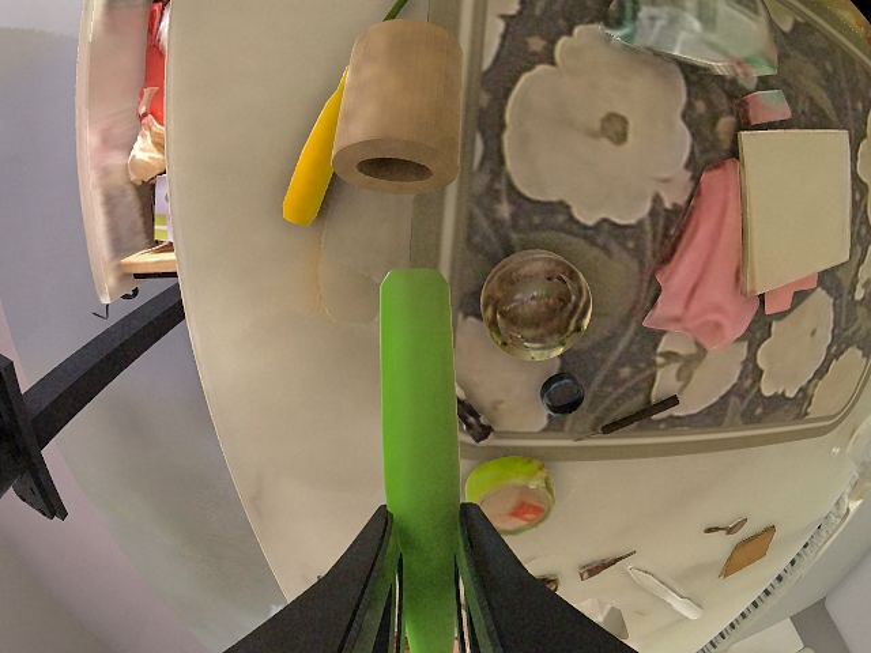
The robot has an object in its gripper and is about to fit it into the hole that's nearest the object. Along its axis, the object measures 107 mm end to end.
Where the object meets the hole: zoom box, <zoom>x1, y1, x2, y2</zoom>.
<zoom>160, 40, 630, 510</zoom>
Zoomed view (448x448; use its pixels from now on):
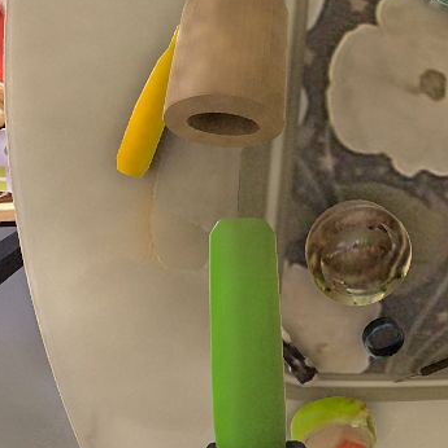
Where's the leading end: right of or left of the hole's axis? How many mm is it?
6.6 mm right
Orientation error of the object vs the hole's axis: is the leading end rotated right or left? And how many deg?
6° left
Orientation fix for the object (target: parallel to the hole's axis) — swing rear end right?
No
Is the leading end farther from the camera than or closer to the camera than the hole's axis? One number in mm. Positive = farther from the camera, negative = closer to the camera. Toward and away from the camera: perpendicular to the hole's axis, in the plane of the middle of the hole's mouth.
2.5
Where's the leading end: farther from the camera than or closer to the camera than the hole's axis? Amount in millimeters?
2.5 mm farther
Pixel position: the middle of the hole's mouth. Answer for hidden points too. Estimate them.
(223, 124)
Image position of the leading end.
(242, 221)
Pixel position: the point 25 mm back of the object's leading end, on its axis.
(246, 325)
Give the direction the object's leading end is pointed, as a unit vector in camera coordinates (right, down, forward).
[-0.04, -1.00, 0.07]
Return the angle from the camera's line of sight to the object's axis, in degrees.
78
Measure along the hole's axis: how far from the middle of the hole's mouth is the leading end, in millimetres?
24.1 mm
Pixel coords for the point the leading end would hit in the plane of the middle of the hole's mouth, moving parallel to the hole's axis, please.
(248, 130)
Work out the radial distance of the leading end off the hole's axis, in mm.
7.1
